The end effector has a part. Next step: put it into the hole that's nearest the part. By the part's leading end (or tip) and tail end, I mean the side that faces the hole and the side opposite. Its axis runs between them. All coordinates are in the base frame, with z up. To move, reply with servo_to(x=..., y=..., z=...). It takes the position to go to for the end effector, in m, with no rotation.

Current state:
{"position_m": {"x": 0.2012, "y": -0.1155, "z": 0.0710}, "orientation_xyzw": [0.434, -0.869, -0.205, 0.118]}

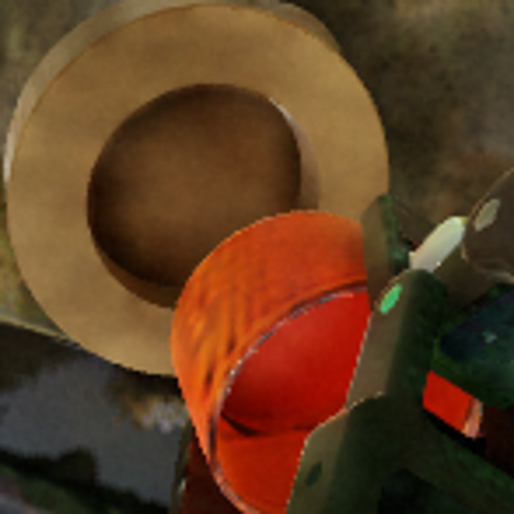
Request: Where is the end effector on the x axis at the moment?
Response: 0.2012
